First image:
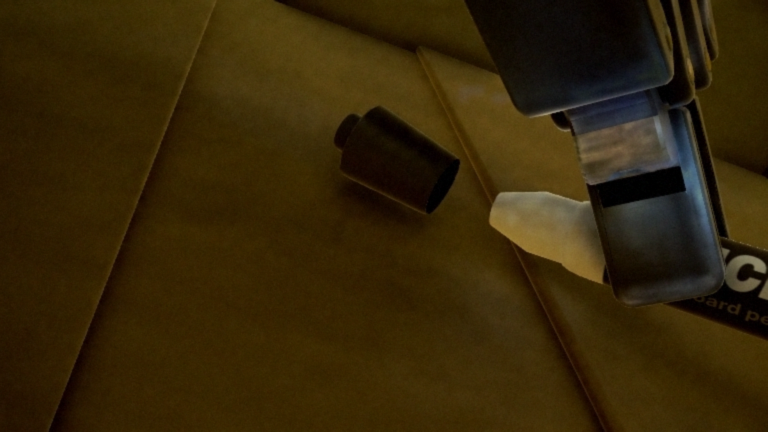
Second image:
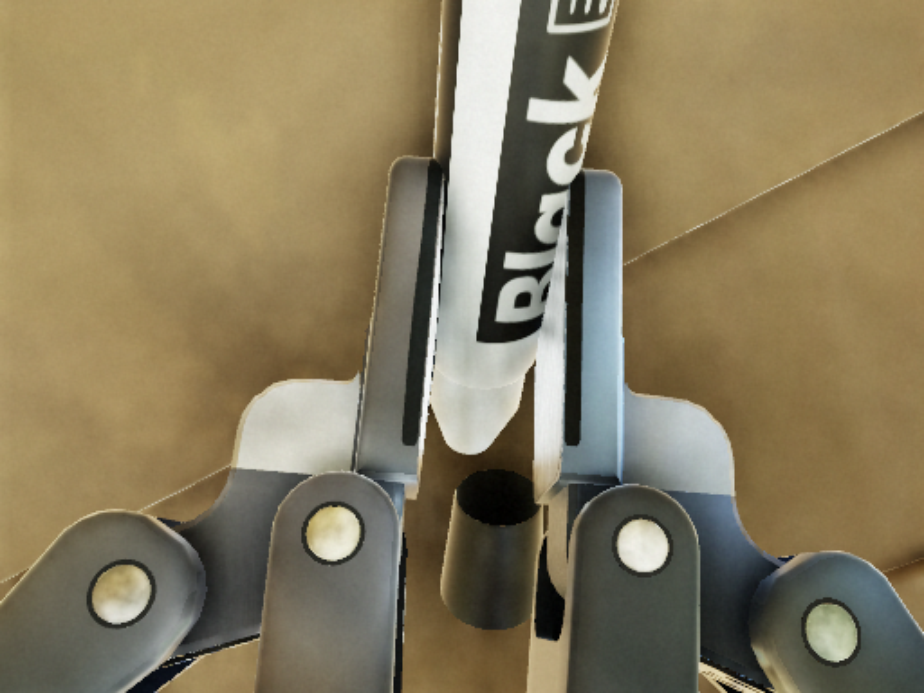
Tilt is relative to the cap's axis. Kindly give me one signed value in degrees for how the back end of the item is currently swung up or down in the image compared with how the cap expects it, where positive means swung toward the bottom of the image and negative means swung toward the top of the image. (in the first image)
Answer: -12°
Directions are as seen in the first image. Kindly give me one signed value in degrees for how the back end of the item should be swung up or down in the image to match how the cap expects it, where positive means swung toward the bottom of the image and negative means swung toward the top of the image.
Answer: +12°
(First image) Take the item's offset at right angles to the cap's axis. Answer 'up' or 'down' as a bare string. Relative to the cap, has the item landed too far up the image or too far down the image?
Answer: up
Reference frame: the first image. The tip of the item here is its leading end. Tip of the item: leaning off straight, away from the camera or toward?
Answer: Away
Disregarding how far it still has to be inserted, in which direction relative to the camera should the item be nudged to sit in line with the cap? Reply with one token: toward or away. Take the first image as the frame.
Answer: toward
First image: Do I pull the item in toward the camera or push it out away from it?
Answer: Pull it in toward the camera, 5.6 mm.
